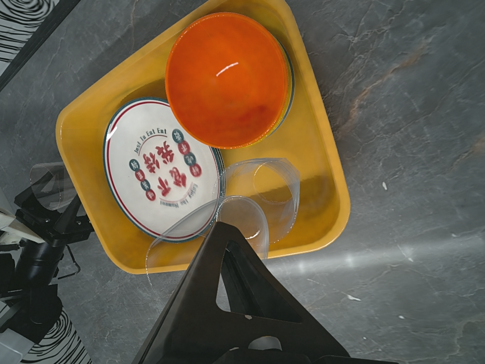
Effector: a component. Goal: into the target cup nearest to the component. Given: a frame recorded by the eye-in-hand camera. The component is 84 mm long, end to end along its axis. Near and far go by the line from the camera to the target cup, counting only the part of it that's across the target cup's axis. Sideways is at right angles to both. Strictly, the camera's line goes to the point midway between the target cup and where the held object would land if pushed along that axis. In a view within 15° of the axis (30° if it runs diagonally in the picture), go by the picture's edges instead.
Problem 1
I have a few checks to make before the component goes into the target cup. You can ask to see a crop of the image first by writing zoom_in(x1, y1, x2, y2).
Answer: zoom_in(160, 120, 350, 310)
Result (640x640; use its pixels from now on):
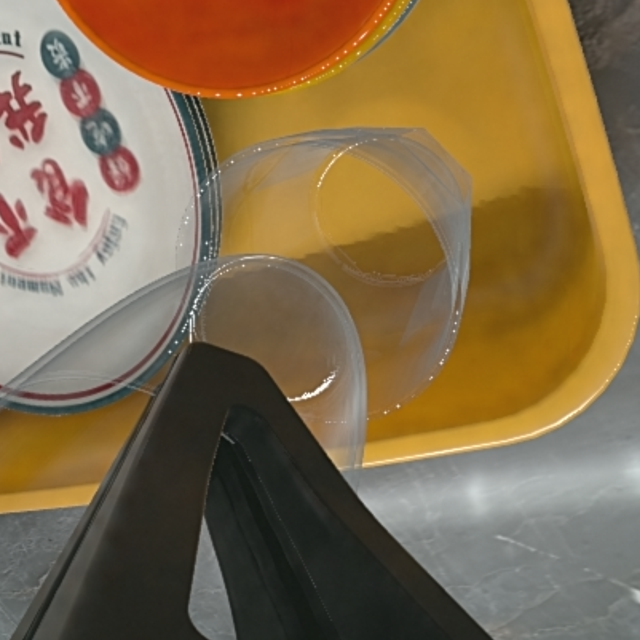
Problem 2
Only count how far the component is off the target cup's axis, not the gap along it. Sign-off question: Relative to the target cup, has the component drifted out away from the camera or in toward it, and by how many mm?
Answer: Out away from the camera, 11.8 mm
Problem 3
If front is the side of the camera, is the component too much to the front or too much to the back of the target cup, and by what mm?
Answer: Too much to the back, 11.8 mm.
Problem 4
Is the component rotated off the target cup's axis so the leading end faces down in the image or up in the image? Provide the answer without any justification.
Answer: Up
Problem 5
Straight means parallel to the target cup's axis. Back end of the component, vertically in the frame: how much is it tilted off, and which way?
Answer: 6°, down
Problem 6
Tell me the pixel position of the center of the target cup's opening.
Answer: [307, 287]
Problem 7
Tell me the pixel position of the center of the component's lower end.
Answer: [271, 333]
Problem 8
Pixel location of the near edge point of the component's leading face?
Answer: [326, 279]
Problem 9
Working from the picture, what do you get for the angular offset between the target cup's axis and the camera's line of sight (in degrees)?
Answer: 29°
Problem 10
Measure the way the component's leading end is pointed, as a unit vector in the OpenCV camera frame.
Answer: [0.31, -0.34, 0.89]
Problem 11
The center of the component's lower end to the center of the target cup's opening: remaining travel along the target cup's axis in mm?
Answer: 10.9 mm
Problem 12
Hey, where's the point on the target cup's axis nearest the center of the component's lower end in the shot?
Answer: [293, 301]
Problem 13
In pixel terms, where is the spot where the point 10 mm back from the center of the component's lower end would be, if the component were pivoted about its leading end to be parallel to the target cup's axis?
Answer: [256, 348]
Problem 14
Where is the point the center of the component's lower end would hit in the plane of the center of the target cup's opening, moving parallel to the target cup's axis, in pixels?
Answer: [287, 318]
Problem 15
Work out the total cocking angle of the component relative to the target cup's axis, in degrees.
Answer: 6°
